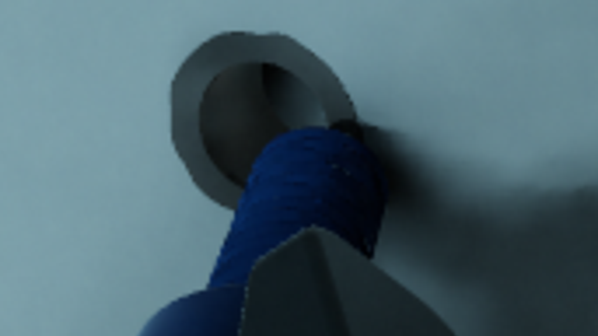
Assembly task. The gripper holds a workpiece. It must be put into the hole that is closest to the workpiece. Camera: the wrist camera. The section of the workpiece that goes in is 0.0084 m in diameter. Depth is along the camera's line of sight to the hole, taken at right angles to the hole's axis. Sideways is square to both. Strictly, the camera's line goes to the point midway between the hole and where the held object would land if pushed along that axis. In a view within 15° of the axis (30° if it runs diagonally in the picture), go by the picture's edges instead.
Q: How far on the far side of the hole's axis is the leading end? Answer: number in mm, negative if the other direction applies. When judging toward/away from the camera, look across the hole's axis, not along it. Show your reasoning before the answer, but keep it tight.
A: Leading end at [320, 182], hole at [263, 129]
Gap along the axis ≈ 2.0 mm
Pushed straight in, it lands at [332, 171]
Its miss has a component of 24.8 px towards the camera
Scale that way ≈ 14.02 px/mm
Offset = 24.8 / 14.02 = 1.8 mm
Final answer: -1.8

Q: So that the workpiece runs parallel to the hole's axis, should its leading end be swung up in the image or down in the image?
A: down

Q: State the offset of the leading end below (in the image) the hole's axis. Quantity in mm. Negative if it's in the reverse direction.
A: 4.8

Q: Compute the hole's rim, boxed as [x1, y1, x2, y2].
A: [198, 60, 329, 196]

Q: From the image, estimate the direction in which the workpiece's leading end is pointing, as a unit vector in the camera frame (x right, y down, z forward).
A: [0.21, -0.48, 0.85]
